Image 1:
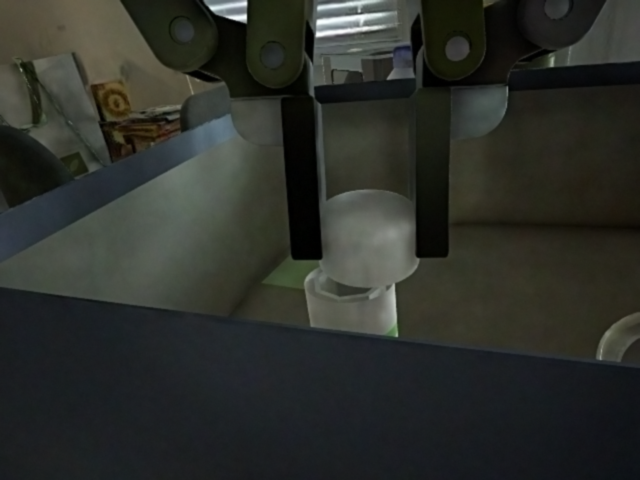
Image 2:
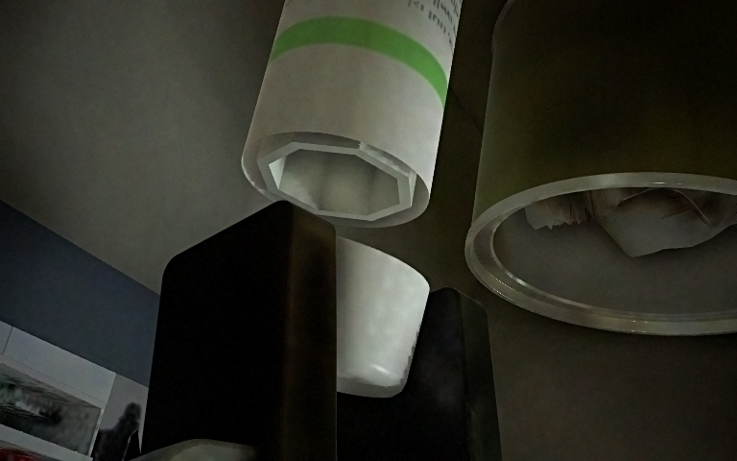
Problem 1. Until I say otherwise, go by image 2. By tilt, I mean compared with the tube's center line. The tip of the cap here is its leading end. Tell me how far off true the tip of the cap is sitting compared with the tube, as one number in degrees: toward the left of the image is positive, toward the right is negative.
-4°
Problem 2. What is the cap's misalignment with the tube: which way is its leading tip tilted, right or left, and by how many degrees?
Right, 4 degrees
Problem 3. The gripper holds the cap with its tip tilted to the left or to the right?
The tip is tilted to the right.
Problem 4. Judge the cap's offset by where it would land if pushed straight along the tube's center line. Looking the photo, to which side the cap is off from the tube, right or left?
Right
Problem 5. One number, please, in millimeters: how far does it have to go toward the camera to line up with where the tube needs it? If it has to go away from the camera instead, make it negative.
+6 mm
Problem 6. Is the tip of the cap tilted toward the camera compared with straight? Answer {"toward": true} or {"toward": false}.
{"toward": true}
